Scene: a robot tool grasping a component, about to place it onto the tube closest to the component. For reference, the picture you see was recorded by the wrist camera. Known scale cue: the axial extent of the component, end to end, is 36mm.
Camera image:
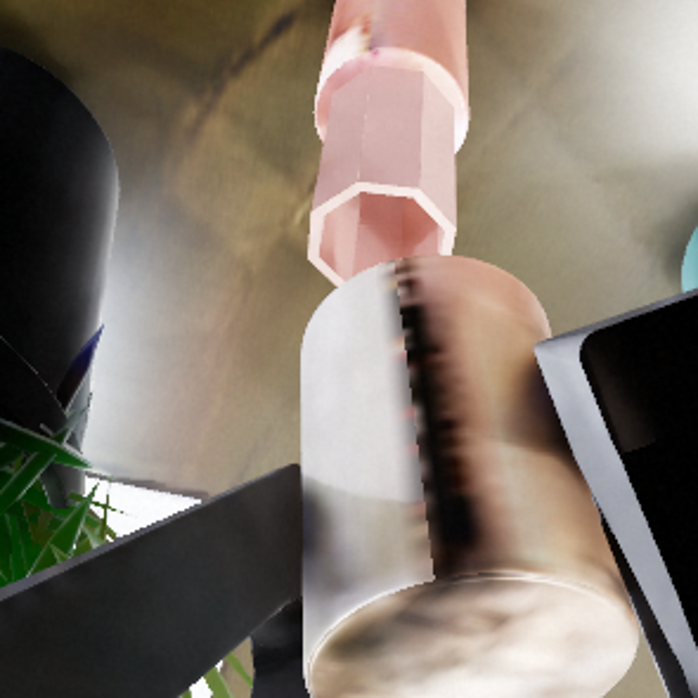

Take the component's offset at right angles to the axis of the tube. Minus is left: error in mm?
5.9 mm
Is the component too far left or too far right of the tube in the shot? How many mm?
Right, 5.9 mm
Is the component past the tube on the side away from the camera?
No
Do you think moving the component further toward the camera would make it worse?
Yes
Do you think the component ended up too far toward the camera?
Yes
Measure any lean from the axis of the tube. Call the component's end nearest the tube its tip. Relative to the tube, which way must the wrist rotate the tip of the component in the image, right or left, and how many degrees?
Right, 7 degrees
